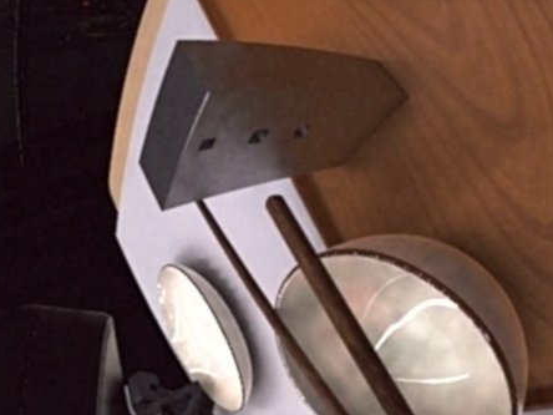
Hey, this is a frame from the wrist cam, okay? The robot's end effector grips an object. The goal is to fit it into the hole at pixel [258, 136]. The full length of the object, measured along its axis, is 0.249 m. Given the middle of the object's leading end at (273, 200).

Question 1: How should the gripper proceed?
Tilt the object's rear end 16° away from the camera, pivoting on its leading end. Move the object 7.5 mm right and 4.6 mm toward the camera. Then guide it straight in.
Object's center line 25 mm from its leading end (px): (305, 256)
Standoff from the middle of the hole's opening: 21.7 mm
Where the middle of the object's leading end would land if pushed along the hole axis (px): (243, 153)
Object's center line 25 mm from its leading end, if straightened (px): (311, 260)
